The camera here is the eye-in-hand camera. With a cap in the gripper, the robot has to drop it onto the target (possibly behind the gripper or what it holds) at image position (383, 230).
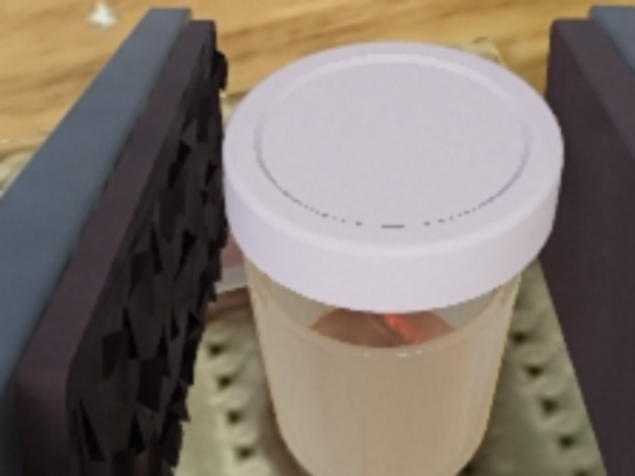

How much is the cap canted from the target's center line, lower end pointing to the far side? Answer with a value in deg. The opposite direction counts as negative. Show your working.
Lower end at (388, 195)
10 mm back along its center line: (391, 82)
If it were straight, that would be at (391, 108)
The difference has a component of 28.9 px to the far side
At about 11.91 px/mm, that's 28.9 / 11.91 = 2.4 mm
Its top leans asin(2.4 / 10) = 14° that way, so its lower end points to the near side
=> -14
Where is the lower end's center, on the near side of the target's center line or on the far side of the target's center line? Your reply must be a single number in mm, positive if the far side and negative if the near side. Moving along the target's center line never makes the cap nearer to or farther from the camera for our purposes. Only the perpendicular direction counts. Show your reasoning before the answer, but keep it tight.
Lower end at (388, 195), target at (383, 230)
Gap along the axis ≈ 4.4 mm
Pushed straight on, it lands at (387, 228)
Its miss has a component of 1.7 px to the far side
Scale that way ≈ 11.18 px/mm
Offset = 1.7 / 11.18 = 0.2 mm
=> +0.2
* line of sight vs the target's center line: 33°
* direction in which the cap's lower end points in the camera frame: [0.06, 0.72, 0.69]
